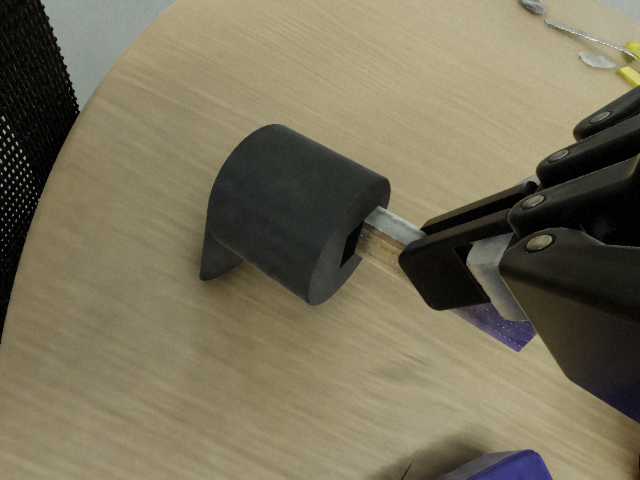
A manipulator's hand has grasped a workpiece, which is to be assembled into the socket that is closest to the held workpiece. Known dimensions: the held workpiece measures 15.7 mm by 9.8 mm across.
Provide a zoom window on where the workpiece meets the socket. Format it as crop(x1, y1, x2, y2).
crop(290, 170, 440, 320)
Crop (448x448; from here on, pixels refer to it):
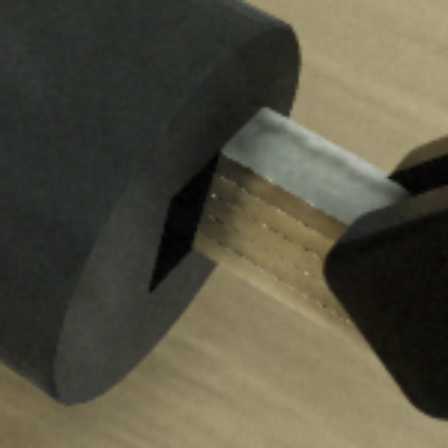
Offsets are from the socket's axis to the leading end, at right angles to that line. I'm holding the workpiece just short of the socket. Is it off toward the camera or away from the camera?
It's off toward the camera.
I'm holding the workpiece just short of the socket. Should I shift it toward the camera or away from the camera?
I should shift it away from the camera.
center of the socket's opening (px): (185, 221)
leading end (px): (225, 176)
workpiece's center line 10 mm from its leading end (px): (300, 220)
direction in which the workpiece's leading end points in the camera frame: [-0.80, -0.49, 0.34]
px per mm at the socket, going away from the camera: 2.3
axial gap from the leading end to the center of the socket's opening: 0.003 m
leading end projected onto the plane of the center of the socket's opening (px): (205, 165)
